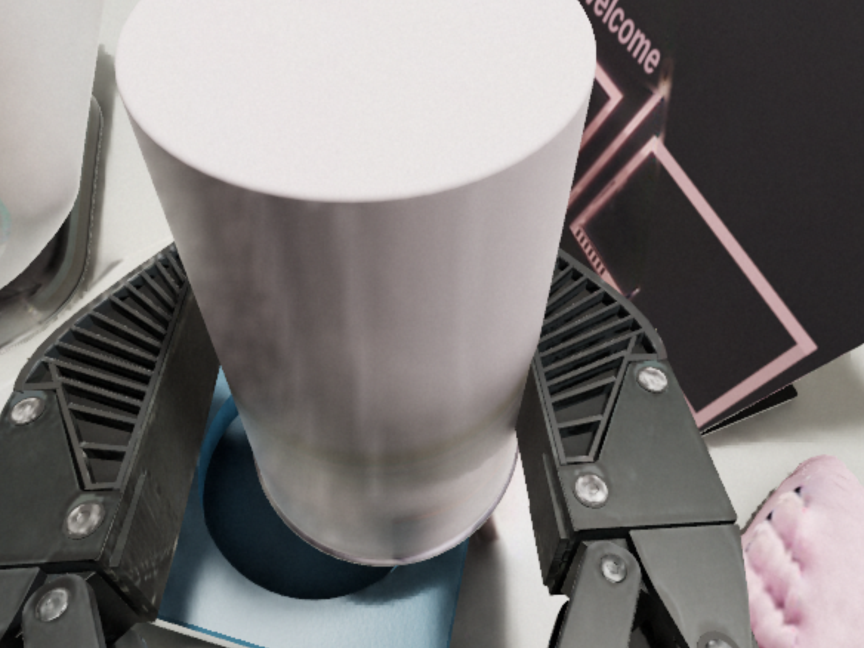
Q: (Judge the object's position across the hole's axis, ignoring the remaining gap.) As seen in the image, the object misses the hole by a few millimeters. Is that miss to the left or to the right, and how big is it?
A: To the right, 13 mm

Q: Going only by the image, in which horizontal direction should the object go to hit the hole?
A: Leftward

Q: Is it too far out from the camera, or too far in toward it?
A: Too far out from the camera, 6 mm.

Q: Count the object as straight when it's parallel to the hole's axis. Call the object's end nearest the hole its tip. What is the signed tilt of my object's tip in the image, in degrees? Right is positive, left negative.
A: 12°

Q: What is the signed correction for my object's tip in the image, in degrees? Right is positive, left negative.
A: -12°

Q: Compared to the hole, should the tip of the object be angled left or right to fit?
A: Left.
